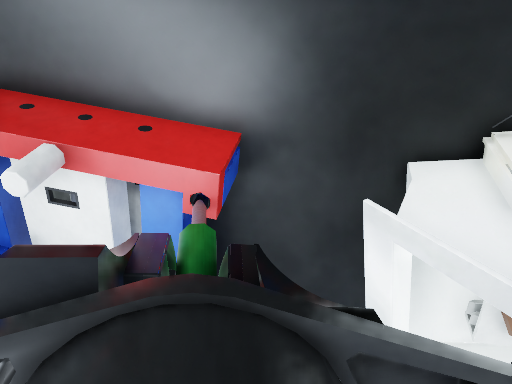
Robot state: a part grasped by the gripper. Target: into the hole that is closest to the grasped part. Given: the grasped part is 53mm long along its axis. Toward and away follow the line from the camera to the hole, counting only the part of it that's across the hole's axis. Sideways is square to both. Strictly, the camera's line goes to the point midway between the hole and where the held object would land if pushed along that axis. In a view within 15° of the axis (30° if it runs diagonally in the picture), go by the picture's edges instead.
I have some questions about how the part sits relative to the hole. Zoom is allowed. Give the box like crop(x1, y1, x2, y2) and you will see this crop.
crop(140, 160, 240, 260)
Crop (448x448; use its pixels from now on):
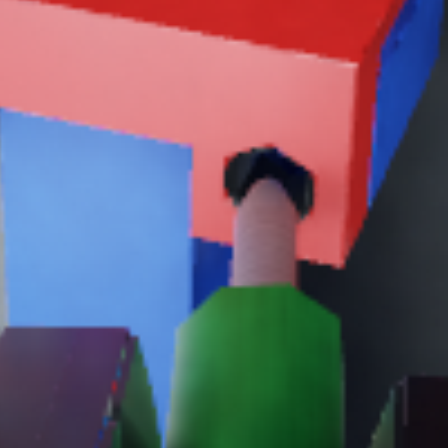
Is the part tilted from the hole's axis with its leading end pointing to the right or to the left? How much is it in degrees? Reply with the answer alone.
14° left
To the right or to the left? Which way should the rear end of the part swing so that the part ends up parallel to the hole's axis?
left
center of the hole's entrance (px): (268, 188)
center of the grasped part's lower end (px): (268, 189)
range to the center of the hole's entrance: 18.7 cm
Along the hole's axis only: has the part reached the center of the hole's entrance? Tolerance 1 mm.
yes
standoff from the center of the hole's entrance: 0 mm
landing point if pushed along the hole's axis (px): (269, 187)
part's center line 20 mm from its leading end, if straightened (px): (202, 310)
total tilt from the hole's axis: 16°
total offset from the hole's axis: 0 mm
